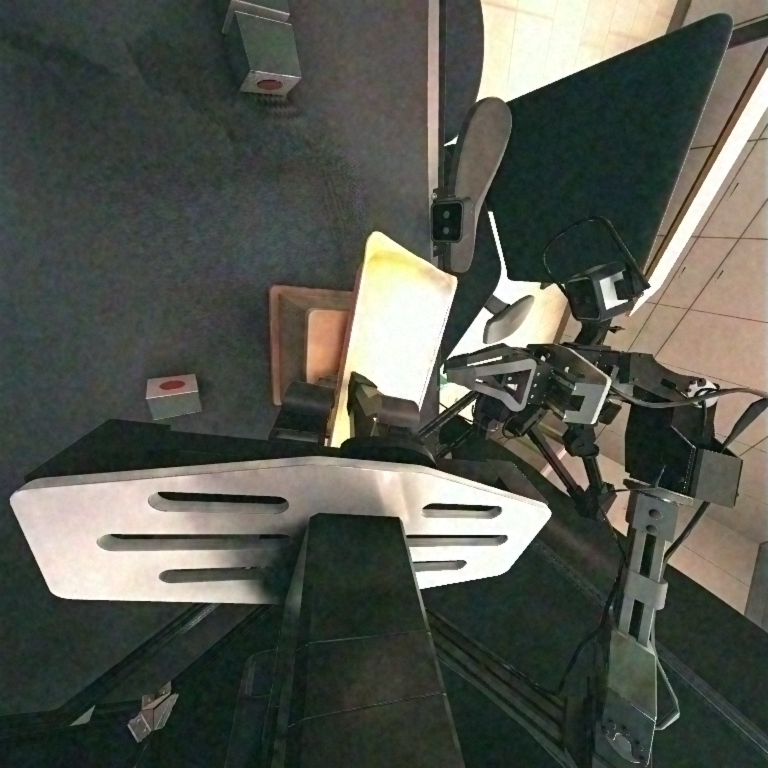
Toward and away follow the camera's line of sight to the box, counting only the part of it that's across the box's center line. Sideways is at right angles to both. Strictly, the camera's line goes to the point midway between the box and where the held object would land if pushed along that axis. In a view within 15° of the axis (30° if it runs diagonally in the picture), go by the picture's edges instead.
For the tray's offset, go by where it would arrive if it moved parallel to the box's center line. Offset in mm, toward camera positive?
13.1 mm
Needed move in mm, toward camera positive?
-13.1 mm
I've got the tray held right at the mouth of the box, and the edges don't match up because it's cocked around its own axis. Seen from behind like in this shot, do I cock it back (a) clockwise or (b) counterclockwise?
b
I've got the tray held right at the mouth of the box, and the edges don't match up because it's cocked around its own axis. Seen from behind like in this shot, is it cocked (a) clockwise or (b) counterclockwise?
a
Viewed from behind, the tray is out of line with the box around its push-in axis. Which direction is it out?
Clockwise
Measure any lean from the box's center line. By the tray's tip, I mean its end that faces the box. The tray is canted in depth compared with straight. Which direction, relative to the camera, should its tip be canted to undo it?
Away from the camera
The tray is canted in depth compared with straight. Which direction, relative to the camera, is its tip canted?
Toward the camera
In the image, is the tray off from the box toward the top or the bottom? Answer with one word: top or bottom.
top
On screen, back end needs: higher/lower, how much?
Lower, 10°
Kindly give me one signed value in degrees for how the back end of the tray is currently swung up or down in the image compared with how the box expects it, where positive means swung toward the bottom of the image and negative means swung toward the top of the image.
-10°
